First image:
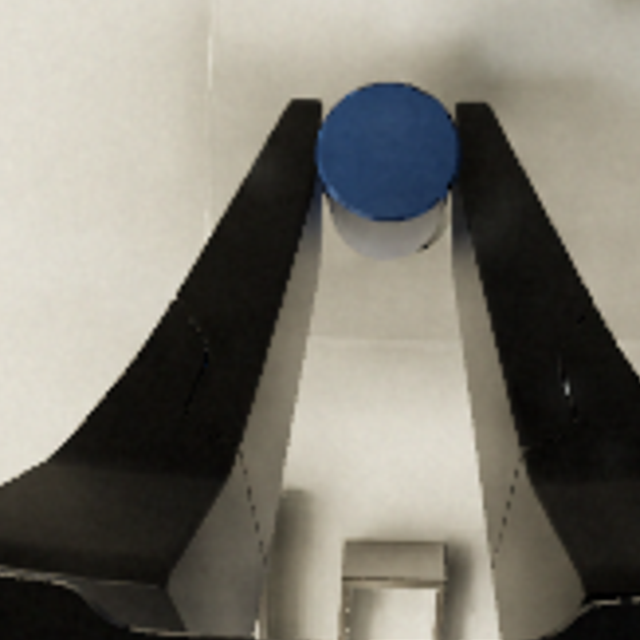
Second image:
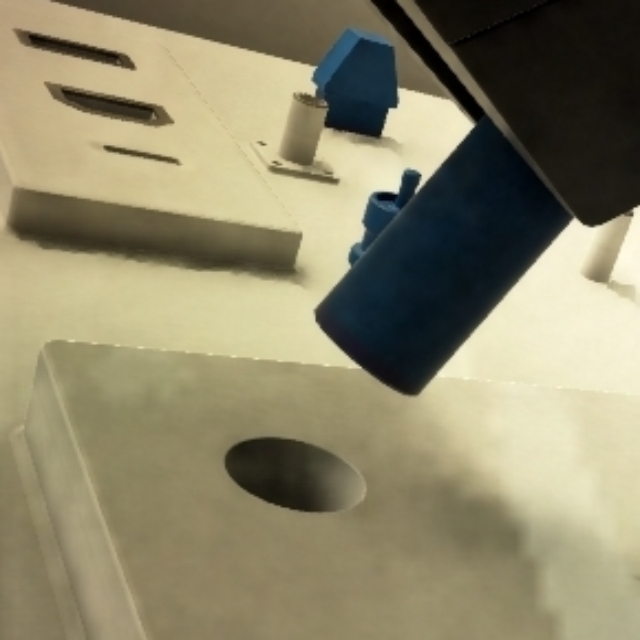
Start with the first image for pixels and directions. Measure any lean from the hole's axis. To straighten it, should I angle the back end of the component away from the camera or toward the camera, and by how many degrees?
Away from the camera, 26 degrees

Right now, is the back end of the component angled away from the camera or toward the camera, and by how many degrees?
Toward the camera, 26 degrees

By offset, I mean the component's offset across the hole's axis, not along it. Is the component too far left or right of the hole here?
left

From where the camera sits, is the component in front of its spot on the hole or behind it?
in front

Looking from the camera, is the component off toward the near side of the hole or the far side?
Near side

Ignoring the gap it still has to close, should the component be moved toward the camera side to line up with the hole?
No
